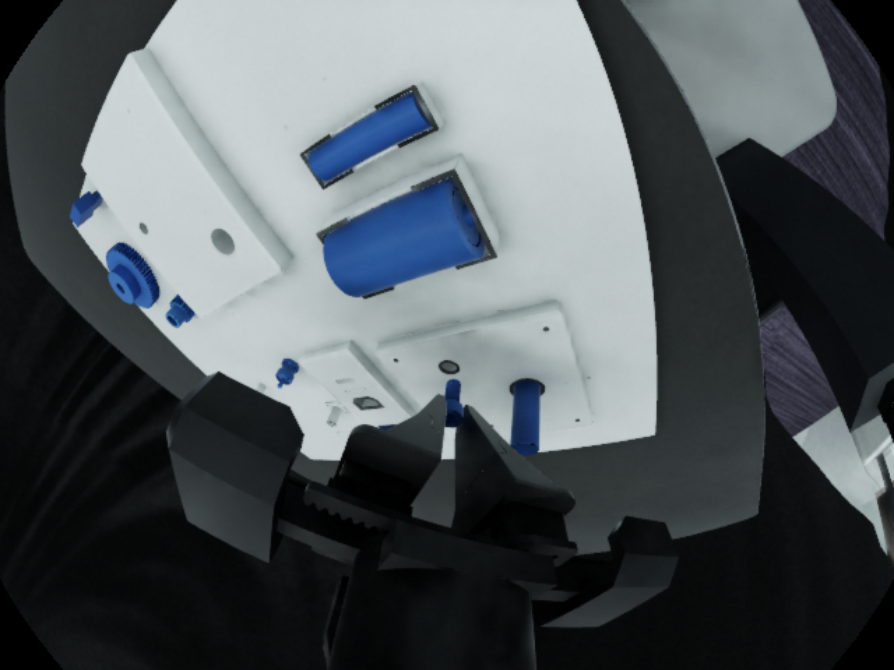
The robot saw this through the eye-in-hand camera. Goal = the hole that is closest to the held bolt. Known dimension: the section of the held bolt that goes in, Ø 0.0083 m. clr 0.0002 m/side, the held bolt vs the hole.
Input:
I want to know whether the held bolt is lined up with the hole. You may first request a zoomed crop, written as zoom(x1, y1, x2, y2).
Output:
zoom(380, 300, 520, 440)
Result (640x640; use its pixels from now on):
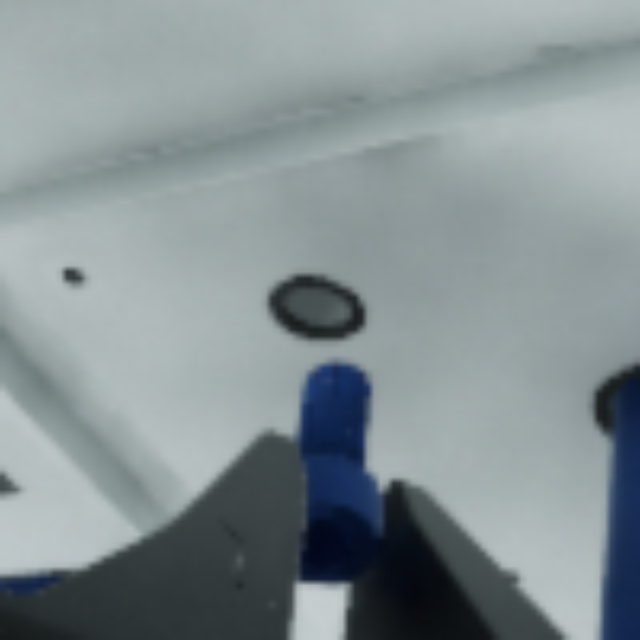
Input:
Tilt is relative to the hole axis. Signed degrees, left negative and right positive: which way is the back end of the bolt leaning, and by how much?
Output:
+3°
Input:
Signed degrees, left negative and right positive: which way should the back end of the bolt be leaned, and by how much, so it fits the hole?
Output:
-3°
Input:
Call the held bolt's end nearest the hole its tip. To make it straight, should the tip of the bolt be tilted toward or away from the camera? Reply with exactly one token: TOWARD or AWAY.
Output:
TOWARD
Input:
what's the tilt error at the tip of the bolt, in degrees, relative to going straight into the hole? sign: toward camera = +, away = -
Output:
-17°
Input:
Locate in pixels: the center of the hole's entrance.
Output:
(316, 309)
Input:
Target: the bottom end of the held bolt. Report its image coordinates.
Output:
(337, 387)
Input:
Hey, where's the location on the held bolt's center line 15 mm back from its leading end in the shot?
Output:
(329, 466)
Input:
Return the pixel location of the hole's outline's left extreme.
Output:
(282, 302)
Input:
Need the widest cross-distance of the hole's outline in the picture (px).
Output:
69
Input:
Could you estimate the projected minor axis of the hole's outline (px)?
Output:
42
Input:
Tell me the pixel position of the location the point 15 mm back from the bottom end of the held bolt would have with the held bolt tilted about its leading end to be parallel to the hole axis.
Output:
(317, 489)
